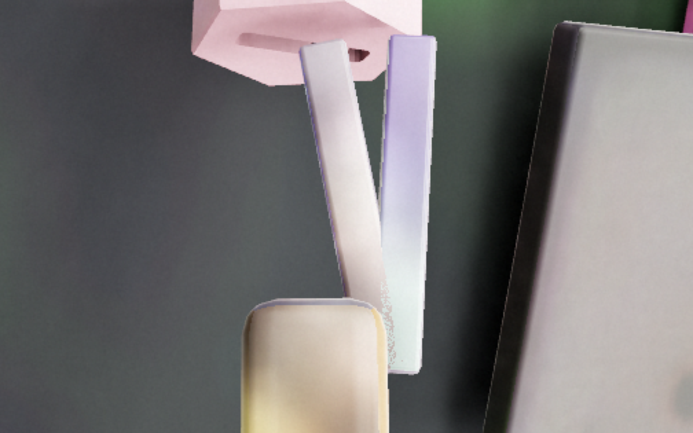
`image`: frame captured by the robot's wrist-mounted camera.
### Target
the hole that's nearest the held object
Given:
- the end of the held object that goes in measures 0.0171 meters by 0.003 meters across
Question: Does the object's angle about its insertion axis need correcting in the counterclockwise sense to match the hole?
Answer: No.
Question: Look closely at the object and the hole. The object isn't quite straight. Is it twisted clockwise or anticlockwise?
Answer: anticlockwise
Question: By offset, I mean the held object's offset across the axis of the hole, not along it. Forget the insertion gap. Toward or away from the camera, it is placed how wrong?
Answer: Too much toward the camera
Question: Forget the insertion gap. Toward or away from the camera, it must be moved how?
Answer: Away from the camera
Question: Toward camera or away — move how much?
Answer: 10.9 mm away from the camera.
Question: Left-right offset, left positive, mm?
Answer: -8.4 mm
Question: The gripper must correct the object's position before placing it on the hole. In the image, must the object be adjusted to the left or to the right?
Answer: To the left
